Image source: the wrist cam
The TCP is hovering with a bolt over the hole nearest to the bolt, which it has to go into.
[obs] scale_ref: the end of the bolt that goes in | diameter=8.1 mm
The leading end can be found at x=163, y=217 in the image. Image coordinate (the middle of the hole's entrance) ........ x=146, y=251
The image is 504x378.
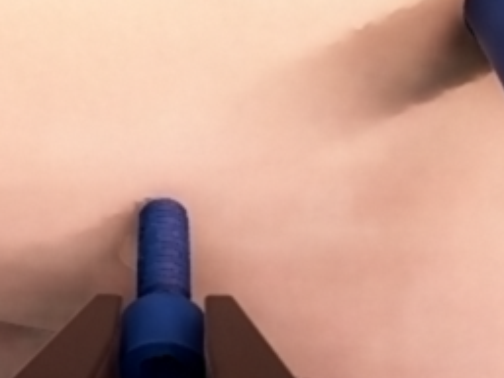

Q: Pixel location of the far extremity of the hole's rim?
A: x=146, y=271
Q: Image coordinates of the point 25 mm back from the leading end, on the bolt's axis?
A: x=163, y=353
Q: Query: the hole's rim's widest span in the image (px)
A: 53 px
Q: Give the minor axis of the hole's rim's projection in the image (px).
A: 40 px
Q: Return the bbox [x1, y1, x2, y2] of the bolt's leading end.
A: [138, 198, 188, 236]
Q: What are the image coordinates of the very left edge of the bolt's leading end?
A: x=138, y=216
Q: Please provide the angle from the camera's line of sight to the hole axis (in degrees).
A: 45°
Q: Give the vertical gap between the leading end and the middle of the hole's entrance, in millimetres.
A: 1.3 mm
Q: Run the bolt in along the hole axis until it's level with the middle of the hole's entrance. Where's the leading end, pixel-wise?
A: x=163, y=211
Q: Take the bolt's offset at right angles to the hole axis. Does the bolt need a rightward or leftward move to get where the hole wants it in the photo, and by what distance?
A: Leftward, 2.6 mm
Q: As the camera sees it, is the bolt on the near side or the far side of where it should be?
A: the near side
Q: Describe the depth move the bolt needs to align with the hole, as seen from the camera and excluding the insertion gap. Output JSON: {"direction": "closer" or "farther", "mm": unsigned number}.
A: {"direction": "farther", "mm": 8.7}
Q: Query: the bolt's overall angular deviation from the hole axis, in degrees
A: 1°
